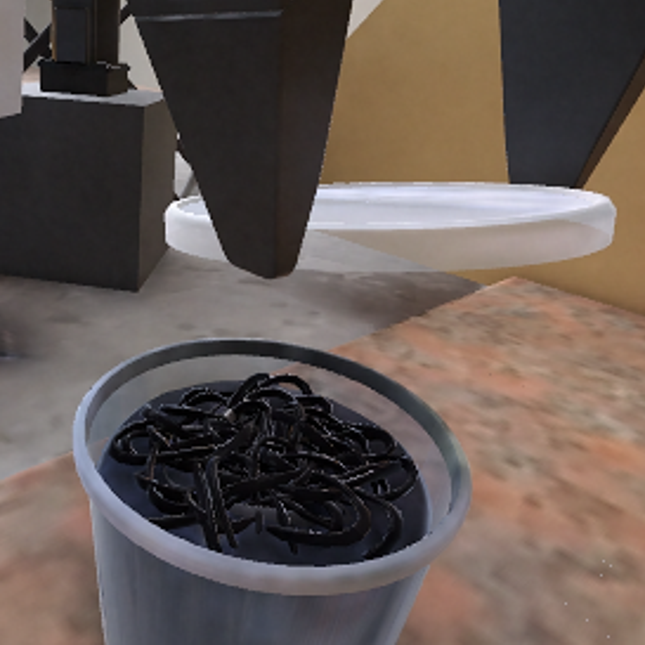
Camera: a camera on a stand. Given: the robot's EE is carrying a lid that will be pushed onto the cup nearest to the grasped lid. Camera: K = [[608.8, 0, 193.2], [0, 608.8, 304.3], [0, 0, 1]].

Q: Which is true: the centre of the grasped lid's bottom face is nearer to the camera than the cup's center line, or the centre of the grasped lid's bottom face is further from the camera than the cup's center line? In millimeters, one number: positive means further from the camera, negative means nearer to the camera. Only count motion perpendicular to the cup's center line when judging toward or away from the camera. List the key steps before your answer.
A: Bottom at (368, 229), cup at (268, 422)
Gap along the axis ≈ 38.1 mm
Pushed straight on, it lands at (337, 391)
Its miss has a component of 44.2 px further from the camera
Scale that way ≈ 2.43 px/mm
Offset = 44.2 / 2.43 = 18.2 mm
=> +18.2

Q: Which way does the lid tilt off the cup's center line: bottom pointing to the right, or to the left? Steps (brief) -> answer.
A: Bottom at (368, 229)
10 mm back along its center line: (369, 179)
If it were straight, that would be at (377, 180)
The difference has a component of 7.5 px to the left
At about 5.24 px/mm, that's 7.5 / 5.24 = 1.4 mm
Its top leans asin(1.4 / 10) = 8° that way, so its bottom points to the right
=> Right

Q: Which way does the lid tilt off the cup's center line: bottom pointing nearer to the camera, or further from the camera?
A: Nearer

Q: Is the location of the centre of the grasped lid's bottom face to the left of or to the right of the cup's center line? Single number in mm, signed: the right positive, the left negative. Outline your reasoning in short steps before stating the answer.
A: Bottom at (368, 229), cup at (268, 422)
Gap along the axis ≈ 38.1 mm
Pushed straight on, it lands at (337, 391)
Its miss has a component of 63.3 px to the right
Scale that way ≈ 4.72 px/mm
Offset = 63.3 / 4.72 = 13.4 mm
=> +13.4
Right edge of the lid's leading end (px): (597, 228)
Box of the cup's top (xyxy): [72, 336, 472, 579]
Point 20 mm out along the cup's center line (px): (280, 335)
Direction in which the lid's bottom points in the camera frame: [0.04, 0.97, 0.26]
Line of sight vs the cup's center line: 56°
